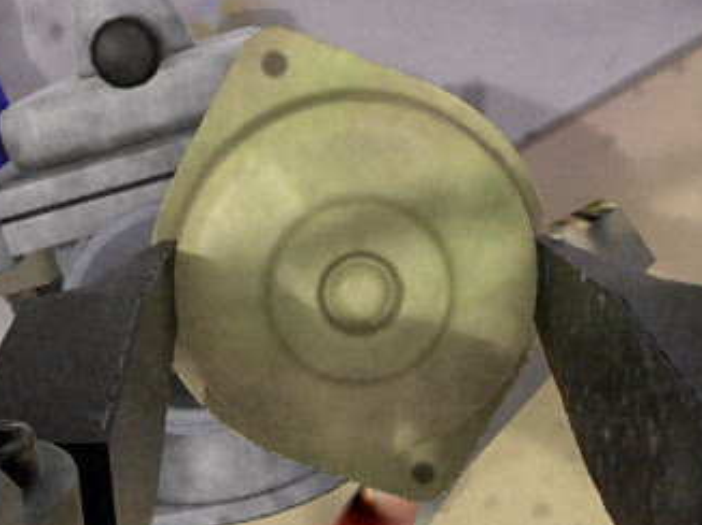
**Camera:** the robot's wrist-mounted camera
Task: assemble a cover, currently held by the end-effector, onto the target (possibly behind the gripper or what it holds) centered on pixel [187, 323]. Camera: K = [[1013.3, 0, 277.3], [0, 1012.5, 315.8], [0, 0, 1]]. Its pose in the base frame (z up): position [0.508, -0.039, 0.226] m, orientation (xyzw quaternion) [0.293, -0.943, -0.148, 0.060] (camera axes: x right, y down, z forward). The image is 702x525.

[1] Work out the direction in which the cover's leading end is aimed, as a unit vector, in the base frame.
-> [-0.06, 0.08, -0.99]
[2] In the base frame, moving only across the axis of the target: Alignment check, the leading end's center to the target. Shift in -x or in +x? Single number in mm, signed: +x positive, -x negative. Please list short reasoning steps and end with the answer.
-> Move right ≈ -22.4 mm, along [-0.79, -0.61, 0.00]
Move away from the camera ≈ 7.1 mm, along [-0.61, 0.79, 0.00]
x: -22.4 × -0.79 + 7.1 × -0.61 = 13.4 mm
Answer: 13.4
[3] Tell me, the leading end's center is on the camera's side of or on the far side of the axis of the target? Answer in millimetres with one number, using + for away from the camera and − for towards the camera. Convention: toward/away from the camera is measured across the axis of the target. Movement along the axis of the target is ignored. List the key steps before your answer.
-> Leading end at (351, 276), target at (187, 323)
Gap along the axis ≈ 5.9 mm
Pushed straight on, it lands at (347, 264)
Its miss has a component of 49.7 px towards the camera
Scale that way ≈ 6.97 px/mm
Offset = 49.7 / 6.97 = 7.1 mm
Answer: -7.1
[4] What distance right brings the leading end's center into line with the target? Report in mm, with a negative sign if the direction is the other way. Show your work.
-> Leading end at (351, 276), target at (187, 323)
Gap along the axis ≈ 5.9 mm
Pushed straight on, it lands at (347, 264)
Its miss has a component of 163.3 px right
Scale that way ≈ 7.3 px/mm
Offset = 163.3 / 7.3 = 22.4 mm
Answer: -22.4
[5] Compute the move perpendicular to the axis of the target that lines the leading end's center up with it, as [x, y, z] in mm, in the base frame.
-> [13.3, 19.3, 0.0]
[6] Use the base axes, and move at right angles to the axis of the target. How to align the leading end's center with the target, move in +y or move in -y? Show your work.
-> Move right ≈ -22.4 mm, along [-0.79, -0.61, 0.00]
Move away from the camera ≈ 7.1 mm, along [-0.61, 0.79, 0.00]
y: -22.4 × -0.61 + 7.1 × 0.79 = 19.3 mm
Answer: +y
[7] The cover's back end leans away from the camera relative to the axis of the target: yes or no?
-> no
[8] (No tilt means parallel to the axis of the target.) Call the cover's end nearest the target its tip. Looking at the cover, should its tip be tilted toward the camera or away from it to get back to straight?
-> toward
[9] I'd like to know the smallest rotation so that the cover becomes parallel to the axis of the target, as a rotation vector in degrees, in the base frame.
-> [-5, -4, 0]
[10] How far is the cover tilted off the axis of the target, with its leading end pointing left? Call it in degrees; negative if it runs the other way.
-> 0
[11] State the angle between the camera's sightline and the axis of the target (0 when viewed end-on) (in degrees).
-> 19
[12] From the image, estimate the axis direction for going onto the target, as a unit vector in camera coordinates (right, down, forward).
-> [-0.03, -0.31, 0.95]
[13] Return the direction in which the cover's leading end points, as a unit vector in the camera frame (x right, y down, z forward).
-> [-0.02, -0.22, 0.98]
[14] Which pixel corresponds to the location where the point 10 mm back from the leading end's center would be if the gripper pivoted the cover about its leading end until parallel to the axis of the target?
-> (359, 299)
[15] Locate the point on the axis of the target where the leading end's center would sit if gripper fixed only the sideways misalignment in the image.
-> (184, 337)
